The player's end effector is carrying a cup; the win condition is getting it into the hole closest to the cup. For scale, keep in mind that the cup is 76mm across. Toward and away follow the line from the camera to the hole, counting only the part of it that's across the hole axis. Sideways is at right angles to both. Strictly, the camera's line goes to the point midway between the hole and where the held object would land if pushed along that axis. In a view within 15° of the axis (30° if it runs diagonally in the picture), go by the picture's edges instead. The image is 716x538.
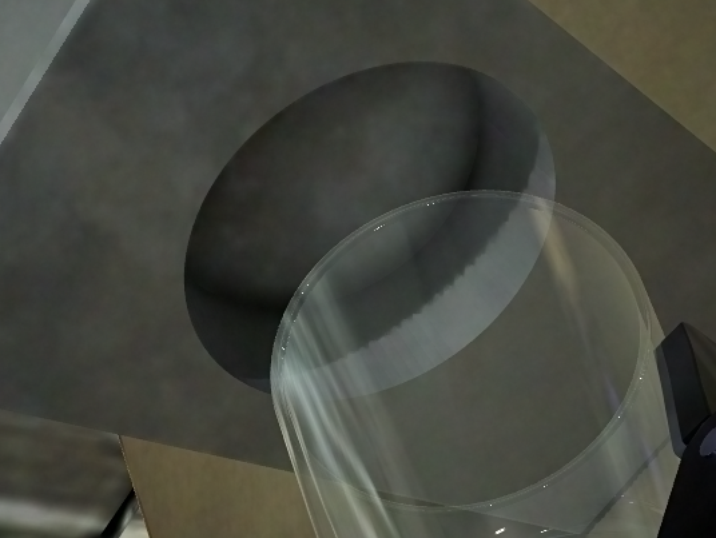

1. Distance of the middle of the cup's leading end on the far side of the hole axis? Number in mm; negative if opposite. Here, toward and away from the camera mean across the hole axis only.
22
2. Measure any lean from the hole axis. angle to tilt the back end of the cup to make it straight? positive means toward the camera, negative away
-16°
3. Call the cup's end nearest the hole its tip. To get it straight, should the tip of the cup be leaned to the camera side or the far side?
Lean it 16° to the camera side.
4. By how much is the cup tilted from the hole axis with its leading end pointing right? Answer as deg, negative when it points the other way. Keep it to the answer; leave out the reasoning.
9
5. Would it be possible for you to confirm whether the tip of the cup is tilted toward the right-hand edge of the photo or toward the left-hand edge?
It is tilted toward the right-hand edge.
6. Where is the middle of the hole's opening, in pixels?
(384, 247)
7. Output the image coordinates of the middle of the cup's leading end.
(465, 365)
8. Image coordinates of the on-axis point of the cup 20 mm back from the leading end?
(489, 429)
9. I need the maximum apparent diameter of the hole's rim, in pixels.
404
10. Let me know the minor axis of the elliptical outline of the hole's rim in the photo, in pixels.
297
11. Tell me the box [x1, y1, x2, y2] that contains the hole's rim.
[184, 61, 555, 400]
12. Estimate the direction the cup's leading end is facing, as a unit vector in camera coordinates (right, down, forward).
[-0.16, -0.43, 0.89]
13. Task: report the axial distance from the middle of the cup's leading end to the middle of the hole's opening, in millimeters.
17
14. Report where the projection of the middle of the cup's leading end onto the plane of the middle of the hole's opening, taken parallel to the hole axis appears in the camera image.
(426, 312)
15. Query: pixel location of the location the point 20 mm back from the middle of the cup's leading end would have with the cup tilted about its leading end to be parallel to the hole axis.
(516, 435)
